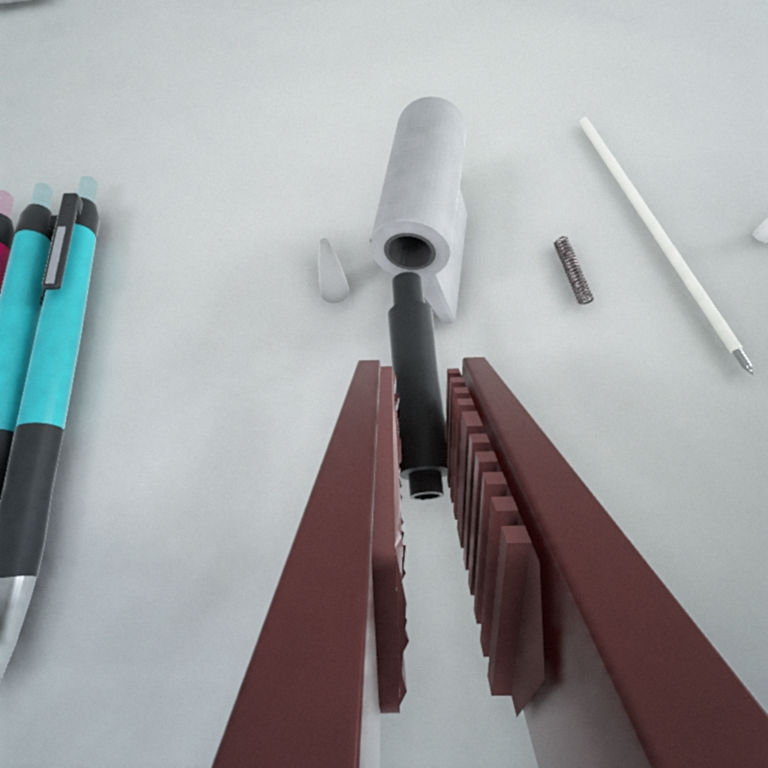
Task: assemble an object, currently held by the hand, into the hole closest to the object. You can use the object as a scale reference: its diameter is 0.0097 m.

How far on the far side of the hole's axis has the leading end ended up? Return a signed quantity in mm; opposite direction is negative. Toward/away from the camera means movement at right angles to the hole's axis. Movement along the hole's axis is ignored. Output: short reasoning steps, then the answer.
Leading end at (406, 282), hole at (409, 252)
Gap along the axis ≈ 8.4 mm
Pushed straight in, it lands at (411, 253)
Its miss has a component of 1.0 px further from the camera
Scale that way ≈ 2.99 px/mm
Offset = 1.0 / 2.99 = 0.3 mm
Answer: 0.3
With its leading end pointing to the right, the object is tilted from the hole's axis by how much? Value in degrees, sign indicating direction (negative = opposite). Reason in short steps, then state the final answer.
Leading end at (406, 282)
30 mm back along its center line: (418, 402)
If it were straight, that would be at (385, 403)
The difference has a component of 31.8 px to the right
At about 5.13 px/mm, that's 31.8 / 5.13 = 6.2 mm
Its tail end leans asin(6.2 / 30) = 12° that way, so its leading end points to the left
Answer: -12
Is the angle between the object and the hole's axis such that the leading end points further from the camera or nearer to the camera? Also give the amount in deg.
3 deg further
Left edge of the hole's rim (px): (387, 248)
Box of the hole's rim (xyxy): [387, 235, 431, 267]
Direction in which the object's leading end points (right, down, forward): [-0.05, -0.89, 0.46]
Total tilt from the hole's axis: 12 deg
